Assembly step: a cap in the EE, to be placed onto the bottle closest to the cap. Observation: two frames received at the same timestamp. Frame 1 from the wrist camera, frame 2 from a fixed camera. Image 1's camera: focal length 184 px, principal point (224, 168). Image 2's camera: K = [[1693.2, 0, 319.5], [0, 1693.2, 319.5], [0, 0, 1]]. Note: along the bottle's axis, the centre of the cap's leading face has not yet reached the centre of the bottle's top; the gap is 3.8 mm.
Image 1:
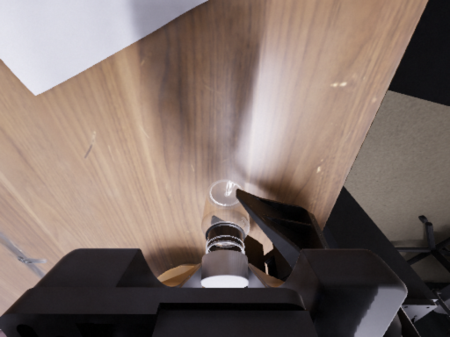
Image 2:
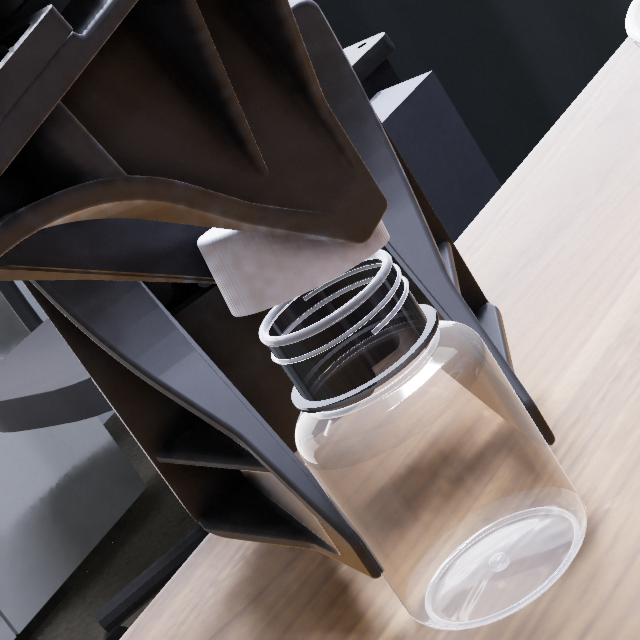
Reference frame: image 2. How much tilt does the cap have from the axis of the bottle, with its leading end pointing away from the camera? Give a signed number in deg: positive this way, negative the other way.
-8
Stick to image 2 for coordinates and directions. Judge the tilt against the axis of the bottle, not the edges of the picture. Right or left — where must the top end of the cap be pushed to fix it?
It must be pushed to the left.
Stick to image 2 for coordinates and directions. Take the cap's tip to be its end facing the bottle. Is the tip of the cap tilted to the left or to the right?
The tip is tilted to the left.
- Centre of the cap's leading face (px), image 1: (225, 258)
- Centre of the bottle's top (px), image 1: (225, 254)
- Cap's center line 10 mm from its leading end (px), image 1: (225, 272)
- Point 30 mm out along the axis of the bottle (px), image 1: (224, 294)
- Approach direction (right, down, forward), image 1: [0.02, -0.55, 0.84]
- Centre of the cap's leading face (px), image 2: (311, 278)
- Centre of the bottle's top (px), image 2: (322, 292)
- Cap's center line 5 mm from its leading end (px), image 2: (300, 257)
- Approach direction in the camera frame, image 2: [0.52, 0.80, 0.30]
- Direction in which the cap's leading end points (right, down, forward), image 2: [0.44, 0.88, 0.17]
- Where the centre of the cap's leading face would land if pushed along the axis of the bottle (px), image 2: (320, 292)
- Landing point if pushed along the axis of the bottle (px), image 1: (225, 254)
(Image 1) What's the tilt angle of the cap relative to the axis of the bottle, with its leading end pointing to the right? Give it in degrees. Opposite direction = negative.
-1
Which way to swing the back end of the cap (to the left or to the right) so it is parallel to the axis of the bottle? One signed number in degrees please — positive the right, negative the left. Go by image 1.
-1
